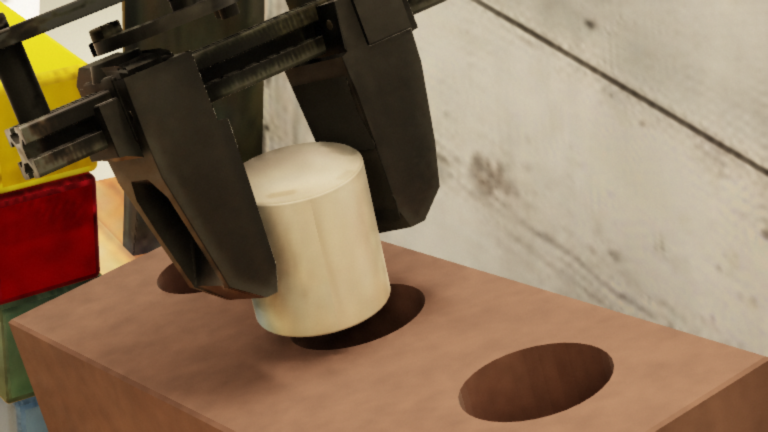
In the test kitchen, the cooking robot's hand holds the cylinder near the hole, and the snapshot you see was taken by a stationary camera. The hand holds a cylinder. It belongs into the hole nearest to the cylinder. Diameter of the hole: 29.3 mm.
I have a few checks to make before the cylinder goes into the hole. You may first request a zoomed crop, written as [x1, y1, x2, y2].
[160, 62, 530, 432]
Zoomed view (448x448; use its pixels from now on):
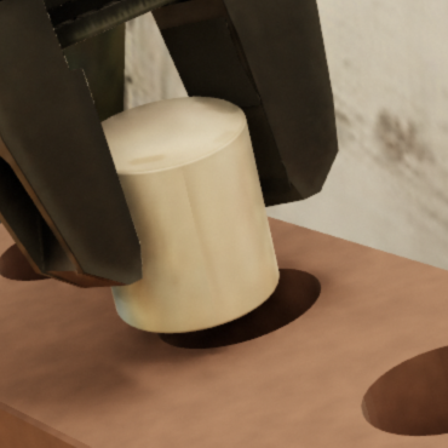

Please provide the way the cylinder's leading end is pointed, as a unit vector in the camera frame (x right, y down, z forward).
[0.19, 0.89, 0.42]

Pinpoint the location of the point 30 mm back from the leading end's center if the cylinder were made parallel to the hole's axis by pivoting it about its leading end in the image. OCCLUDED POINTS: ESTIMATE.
(149, 131)

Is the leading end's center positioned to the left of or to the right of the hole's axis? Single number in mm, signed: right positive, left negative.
-6

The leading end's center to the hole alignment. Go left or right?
Right

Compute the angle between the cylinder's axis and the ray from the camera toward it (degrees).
63.0°

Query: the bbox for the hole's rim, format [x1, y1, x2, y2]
[156, 268, 320, 348]

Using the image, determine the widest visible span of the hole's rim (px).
170 px

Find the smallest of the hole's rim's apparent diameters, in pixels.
67 px

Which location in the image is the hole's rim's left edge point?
(157, 332)

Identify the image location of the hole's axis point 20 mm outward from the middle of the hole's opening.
(207, 203)

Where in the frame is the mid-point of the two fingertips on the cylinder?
(199, 234)

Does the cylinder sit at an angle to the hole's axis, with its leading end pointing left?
Yes

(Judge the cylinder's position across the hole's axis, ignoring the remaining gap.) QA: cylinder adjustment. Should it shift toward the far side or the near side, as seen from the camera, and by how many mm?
Far side, 2 mm

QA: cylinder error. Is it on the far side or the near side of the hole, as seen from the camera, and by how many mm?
Near side, 2 mm

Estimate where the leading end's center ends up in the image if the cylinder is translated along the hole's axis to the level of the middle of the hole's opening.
(207, 322)

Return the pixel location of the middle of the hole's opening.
(238, 307)

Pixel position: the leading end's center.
(198, 292)

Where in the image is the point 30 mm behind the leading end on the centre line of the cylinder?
(161, 134)
